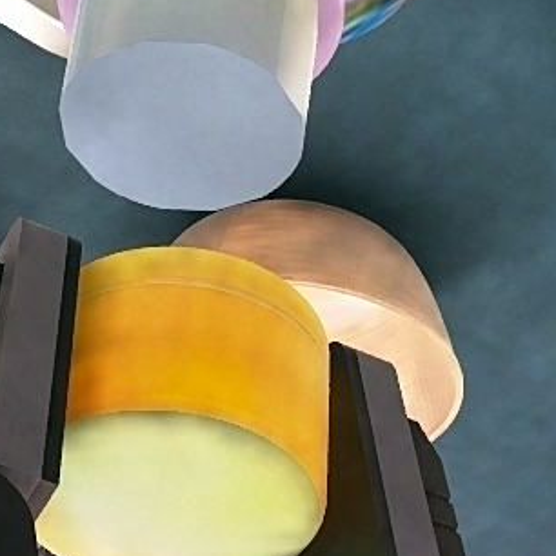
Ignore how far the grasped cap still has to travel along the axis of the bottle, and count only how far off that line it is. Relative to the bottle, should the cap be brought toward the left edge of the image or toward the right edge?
It should be brought toward the left edge.

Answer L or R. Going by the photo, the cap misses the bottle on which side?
R

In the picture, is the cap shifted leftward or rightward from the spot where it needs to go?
It's shifted rightward.

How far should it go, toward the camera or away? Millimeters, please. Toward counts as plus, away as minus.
+15 mm

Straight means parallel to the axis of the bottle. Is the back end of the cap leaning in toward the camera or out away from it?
toward

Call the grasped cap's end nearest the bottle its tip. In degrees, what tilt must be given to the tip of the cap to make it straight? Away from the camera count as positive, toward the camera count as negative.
-6.5°
